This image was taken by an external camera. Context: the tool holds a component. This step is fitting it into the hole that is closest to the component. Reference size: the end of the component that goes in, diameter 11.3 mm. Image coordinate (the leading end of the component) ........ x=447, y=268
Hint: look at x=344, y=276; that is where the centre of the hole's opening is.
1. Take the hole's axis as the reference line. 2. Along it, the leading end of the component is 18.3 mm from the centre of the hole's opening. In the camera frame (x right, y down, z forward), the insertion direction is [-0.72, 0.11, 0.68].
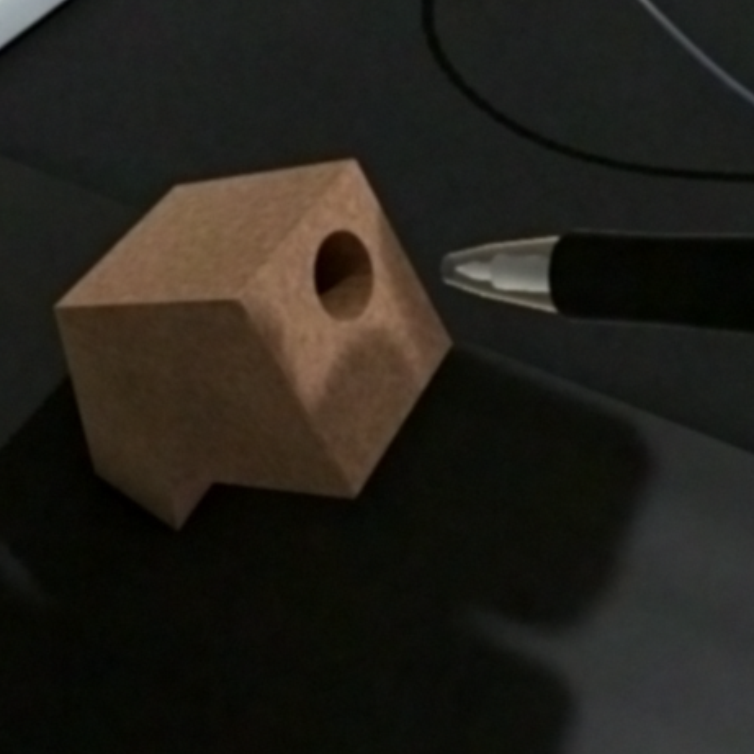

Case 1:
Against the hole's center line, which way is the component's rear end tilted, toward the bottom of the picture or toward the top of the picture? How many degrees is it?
6 deg down
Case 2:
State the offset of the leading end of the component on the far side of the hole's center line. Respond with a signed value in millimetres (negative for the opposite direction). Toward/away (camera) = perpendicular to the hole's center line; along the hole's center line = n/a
-0.3
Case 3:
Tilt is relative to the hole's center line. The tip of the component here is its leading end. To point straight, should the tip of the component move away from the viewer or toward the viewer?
away
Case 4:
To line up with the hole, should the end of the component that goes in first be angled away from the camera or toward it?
away
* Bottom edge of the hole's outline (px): x=347, y=323
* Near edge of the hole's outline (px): x=313, y=277
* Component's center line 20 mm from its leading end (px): x=589, y=276
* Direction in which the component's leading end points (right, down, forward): [-0.77, 0.01, 0.64]
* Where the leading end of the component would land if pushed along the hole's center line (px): x=343, y=274
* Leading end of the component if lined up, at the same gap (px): x=448, y=269
